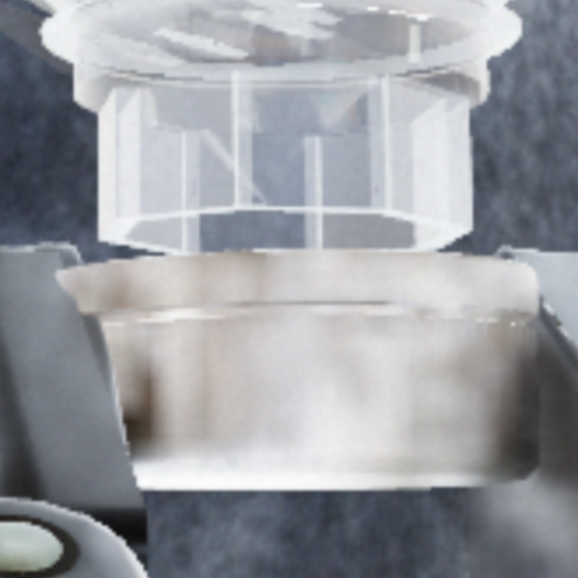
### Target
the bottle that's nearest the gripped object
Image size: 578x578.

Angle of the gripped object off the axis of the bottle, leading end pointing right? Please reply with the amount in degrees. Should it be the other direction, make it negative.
-1
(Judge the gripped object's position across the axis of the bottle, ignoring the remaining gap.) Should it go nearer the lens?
No
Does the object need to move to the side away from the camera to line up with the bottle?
Yes
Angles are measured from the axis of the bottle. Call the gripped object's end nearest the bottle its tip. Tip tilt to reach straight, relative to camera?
2° away from the camera.
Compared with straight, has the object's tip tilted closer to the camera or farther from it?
Closer to the camera.
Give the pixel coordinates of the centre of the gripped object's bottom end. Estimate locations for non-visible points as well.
(287, 276)
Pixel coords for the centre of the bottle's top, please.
(281, 234)
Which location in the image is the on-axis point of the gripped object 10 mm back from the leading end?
(294, 448)
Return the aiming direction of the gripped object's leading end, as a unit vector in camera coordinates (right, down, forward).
[0.00, -0.97, 0.24]
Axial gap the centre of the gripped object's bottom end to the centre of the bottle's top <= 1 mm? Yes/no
no
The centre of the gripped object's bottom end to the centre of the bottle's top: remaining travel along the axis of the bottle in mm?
3.5 mm
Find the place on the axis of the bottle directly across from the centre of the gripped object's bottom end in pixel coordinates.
(282, 291)
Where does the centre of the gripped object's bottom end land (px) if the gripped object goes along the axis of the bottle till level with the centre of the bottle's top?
(285, 217)
